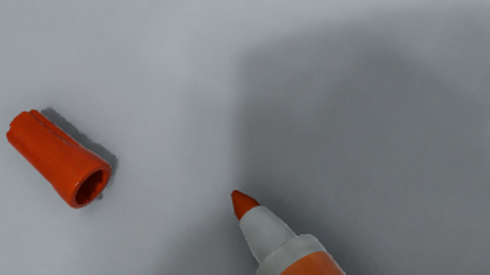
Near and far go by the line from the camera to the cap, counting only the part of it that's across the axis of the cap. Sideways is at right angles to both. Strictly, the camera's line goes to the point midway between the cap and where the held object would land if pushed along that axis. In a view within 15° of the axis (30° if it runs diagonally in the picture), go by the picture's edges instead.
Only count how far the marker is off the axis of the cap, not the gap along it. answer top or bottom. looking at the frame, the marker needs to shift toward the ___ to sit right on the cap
bottom

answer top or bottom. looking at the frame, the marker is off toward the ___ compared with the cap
top

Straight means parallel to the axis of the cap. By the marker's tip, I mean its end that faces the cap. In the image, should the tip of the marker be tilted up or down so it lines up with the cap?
down

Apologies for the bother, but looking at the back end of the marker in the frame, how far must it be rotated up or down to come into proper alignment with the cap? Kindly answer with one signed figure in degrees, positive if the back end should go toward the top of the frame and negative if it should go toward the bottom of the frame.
+12.8°

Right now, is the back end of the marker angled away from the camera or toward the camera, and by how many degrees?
Toward the camera, 13.3 degrees
